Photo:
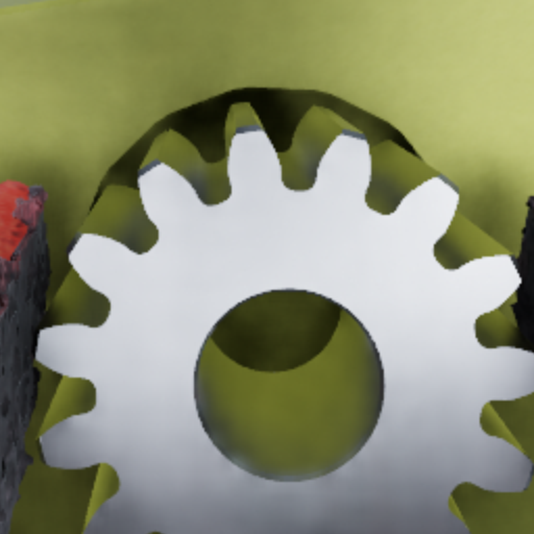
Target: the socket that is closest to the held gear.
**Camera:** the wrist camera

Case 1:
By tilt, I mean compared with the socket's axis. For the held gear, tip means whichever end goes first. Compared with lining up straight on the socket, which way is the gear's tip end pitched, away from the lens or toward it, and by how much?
Away from the lens, 11°
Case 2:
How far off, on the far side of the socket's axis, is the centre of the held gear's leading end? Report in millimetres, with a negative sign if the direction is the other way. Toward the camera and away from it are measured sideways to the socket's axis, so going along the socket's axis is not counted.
+1
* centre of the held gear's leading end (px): (271, 300)
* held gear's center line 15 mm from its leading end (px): (280, 344)
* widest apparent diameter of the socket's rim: 384 px
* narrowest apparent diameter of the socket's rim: 360 px
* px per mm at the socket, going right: 9.0
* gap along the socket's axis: 5 mm
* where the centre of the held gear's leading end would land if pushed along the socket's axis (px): (266, 278)
